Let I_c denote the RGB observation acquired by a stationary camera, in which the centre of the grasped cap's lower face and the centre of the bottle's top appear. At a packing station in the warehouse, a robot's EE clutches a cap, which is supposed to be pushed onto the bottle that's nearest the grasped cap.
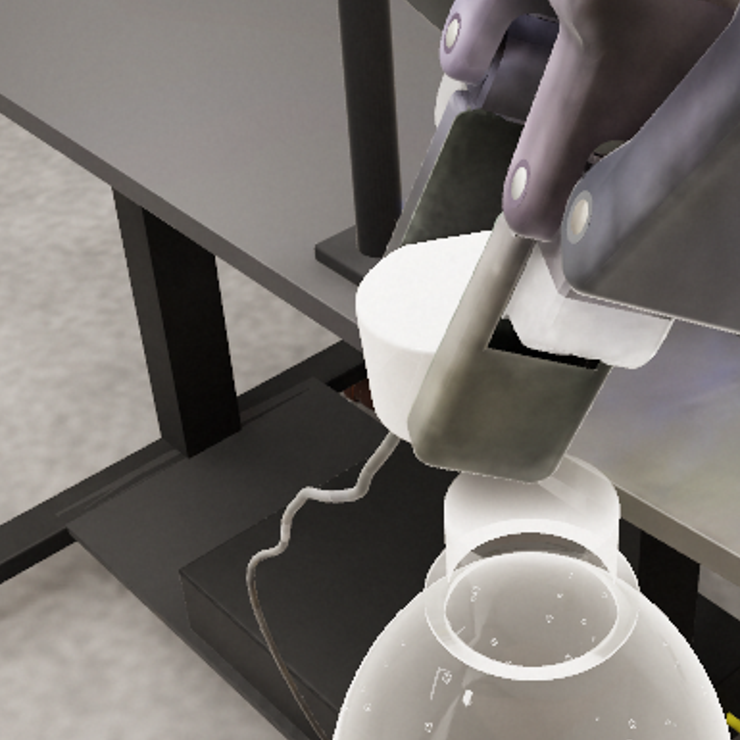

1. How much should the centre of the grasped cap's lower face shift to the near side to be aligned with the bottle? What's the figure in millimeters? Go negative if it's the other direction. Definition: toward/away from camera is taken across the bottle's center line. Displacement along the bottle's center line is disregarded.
12.9
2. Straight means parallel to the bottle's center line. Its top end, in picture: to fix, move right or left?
right
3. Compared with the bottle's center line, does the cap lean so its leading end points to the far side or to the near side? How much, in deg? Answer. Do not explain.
1 deg to the far side
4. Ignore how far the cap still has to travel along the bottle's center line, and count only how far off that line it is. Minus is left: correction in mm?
8.5 mm
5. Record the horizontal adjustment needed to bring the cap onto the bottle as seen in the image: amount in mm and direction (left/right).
8.5 mm right
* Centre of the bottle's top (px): (531, 589)
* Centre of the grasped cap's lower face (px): (471, 384)
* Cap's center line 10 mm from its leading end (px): (464, 330)
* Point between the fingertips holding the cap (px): (454, 389)
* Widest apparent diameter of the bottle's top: 216 px
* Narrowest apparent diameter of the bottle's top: 154 px
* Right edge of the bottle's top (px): (640, 588)
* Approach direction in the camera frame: [0.05, 0.76, 0.65]
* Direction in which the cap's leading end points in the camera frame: [0.13, 0.75, 0.65]
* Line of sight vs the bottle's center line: 44 deg
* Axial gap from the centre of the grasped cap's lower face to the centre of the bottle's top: 30.1 mm
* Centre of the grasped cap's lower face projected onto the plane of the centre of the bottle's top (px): (476, 532)
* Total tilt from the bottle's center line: 5 deg
